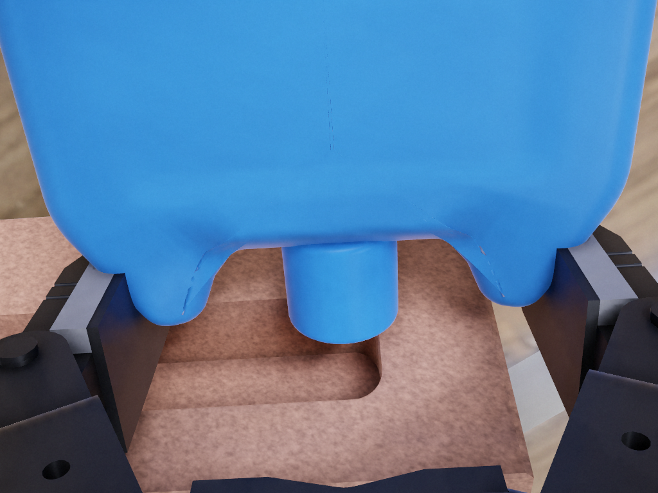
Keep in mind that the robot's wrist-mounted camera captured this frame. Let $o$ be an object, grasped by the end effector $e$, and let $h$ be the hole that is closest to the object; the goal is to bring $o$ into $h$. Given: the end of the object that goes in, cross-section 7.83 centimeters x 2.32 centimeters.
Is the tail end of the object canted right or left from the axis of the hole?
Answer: right
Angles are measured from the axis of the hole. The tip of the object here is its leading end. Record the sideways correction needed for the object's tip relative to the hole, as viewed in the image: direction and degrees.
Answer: Right, 3.1°
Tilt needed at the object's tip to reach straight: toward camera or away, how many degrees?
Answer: Away, 11.2°
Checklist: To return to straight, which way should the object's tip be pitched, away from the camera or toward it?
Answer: The tip should be pitched 11.2° away from the camera.
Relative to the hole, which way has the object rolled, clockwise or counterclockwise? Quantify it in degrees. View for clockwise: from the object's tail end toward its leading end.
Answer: 0.2 degrees counterclockwise
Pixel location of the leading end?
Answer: (343, 312)
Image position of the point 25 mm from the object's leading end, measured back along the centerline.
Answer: (336, 186)
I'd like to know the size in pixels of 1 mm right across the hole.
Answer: 5.5
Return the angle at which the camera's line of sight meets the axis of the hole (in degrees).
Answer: 42.4
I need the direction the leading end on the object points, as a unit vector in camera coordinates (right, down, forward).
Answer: [0.06, 0.86, 0.51]
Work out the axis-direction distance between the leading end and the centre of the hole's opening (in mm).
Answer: 9.0
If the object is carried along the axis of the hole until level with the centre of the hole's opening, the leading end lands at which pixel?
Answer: (346, 345)
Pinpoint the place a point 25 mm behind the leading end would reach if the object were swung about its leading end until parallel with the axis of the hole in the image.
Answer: (334, 203)
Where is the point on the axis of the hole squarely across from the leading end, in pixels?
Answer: (154, 321)
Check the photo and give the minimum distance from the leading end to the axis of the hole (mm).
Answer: 34.0
